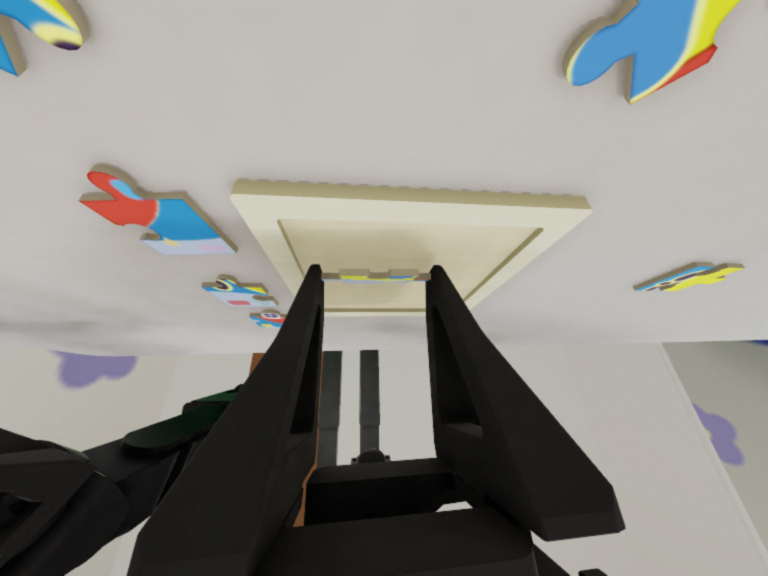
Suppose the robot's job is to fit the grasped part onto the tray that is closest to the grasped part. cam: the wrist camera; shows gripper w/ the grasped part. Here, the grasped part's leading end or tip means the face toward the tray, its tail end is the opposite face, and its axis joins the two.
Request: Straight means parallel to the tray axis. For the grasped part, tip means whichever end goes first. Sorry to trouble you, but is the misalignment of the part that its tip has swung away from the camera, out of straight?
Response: No
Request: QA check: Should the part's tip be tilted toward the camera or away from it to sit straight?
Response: The tip should be tilted 20° away from the camera.
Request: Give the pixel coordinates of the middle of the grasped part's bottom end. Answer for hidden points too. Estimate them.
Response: (376, 274)
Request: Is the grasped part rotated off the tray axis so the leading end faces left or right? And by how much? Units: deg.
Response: right, 2°
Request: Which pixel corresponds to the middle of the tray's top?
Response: (397, 278)
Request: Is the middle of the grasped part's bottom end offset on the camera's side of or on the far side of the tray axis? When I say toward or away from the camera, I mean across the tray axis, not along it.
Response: camera's side
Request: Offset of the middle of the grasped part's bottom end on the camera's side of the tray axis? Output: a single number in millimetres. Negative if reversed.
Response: 15.3
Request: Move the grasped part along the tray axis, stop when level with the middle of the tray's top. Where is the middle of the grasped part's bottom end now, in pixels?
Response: (376, 263)
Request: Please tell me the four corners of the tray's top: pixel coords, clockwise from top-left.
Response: (275, 210), (545, 221), (453, 308), (319, 308)
